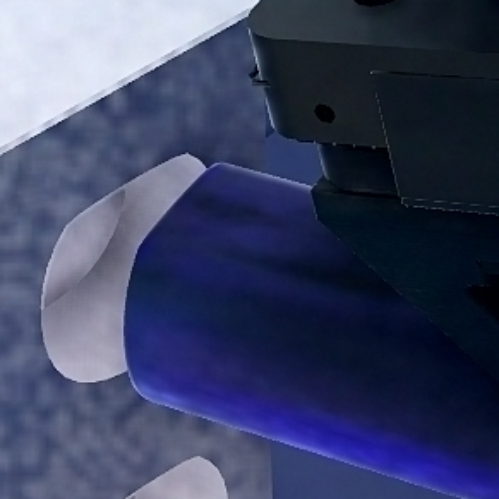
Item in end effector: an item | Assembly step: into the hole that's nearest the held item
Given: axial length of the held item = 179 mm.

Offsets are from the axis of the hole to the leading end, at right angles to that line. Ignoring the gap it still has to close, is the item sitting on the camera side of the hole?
No
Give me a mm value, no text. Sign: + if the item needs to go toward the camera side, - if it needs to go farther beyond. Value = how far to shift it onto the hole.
2.3
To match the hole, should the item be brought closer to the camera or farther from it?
Closer
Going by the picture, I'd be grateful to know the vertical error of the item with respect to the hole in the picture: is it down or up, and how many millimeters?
Up, 2.0 mm
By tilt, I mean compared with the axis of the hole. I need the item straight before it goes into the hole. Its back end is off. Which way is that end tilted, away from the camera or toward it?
Away from the camera.
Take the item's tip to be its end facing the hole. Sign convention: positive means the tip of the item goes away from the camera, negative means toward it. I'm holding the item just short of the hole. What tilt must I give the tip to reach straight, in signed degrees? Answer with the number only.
11
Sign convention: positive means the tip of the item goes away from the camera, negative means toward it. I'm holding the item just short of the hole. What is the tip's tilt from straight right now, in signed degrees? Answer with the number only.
-11
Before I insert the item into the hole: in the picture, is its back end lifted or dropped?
Lifted
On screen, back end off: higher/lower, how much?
Higher, 13°
